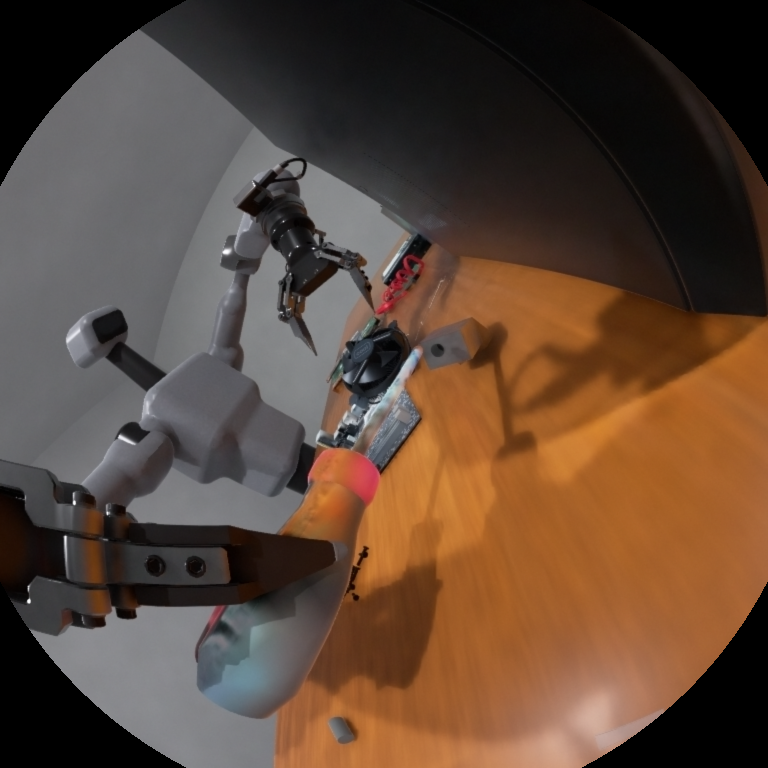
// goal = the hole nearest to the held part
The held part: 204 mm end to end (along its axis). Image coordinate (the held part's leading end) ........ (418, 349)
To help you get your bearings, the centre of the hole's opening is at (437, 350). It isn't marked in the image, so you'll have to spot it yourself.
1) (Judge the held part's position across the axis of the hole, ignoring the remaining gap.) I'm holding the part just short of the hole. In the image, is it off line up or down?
up
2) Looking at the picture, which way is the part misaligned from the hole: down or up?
Up
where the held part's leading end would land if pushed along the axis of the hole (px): (428, 339)
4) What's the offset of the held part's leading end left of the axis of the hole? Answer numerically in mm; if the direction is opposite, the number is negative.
7.0
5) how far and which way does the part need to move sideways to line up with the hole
7.0 mm right
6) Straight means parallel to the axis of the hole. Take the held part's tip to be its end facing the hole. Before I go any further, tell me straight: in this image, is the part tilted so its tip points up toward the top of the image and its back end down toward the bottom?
Yes
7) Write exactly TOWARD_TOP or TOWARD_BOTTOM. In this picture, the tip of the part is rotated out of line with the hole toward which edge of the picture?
TOWARD_TOP
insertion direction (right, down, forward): [0.48, -0.45, 0.75]
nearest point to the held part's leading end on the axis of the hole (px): (428, 360)
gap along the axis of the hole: 18.6 mm
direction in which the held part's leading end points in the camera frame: [0.32, -0.60, 0.73]
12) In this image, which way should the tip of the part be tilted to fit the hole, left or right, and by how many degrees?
Right, 10 degrees
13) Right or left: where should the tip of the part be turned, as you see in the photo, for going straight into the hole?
right
